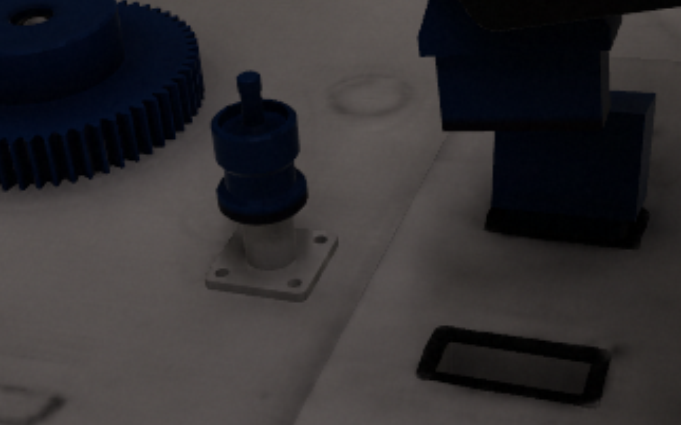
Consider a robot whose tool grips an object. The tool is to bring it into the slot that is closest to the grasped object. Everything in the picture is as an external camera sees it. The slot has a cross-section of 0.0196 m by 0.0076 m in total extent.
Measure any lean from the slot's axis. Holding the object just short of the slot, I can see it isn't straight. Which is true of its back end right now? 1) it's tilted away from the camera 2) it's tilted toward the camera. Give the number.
1
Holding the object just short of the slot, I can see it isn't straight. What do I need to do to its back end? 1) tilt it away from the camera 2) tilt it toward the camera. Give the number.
2
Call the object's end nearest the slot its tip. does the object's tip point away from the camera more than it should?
no
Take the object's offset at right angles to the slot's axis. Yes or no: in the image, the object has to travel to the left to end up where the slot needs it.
Yes
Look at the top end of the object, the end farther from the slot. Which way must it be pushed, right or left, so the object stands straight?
Right
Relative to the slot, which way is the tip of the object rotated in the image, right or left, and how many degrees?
Right, 5 degrees
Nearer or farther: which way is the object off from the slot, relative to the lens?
Farther
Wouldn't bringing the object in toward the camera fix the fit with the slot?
Yes
